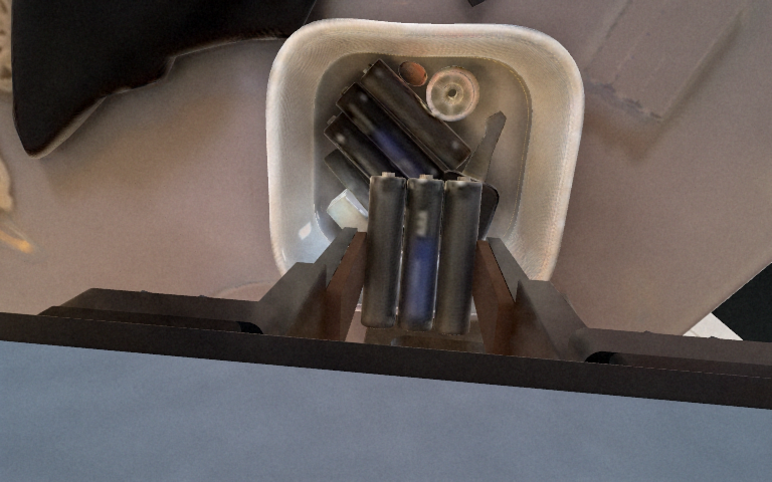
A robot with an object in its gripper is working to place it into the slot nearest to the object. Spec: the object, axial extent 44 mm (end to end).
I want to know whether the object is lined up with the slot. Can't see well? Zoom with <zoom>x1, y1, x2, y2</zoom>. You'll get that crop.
<zoom>290, 90, 630, 430</zoom>
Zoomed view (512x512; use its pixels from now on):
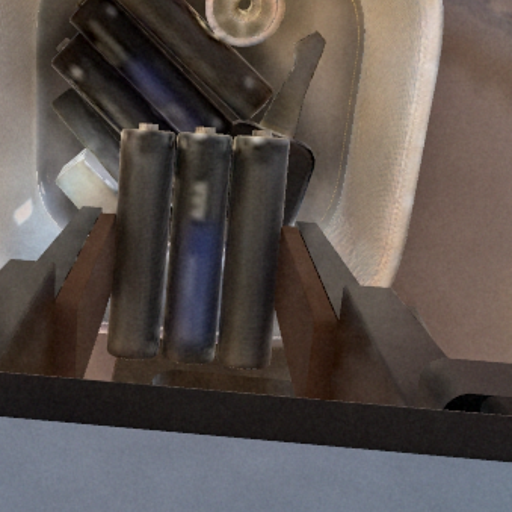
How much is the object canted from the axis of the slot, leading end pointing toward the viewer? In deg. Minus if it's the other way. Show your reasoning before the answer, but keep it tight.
If it were straight, the object would be seen about 59° from end-on
It's seen about 73° from end-on
Its rear end leans 73 - 59 = 14° away from the viewer, so its leading end points toward the viewer
Final answer: +14
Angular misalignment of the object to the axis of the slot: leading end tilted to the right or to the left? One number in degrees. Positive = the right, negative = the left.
+1
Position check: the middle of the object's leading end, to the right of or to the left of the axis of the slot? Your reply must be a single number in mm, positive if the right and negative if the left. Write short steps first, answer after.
Leading end at [187, 359], slot at [231, 388]
Gap along the axis ≈ 11.4 mm
Pushed straight in, it lands at [183, 408]
Its miss has a component of 45.8 px to the left
Scale that way ≈ 4.94 px/mm
Offset = 45.8 / 4.94 = 9.3 mm
Final answer: -9.3
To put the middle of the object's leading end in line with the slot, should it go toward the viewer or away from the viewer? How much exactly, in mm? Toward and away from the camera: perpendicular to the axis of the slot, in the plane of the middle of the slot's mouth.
away, 9.0 mm
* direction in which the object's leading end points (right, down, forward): [-0.07, 0.99, 0.13]
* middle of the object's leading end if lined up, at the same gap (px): [236, 341]
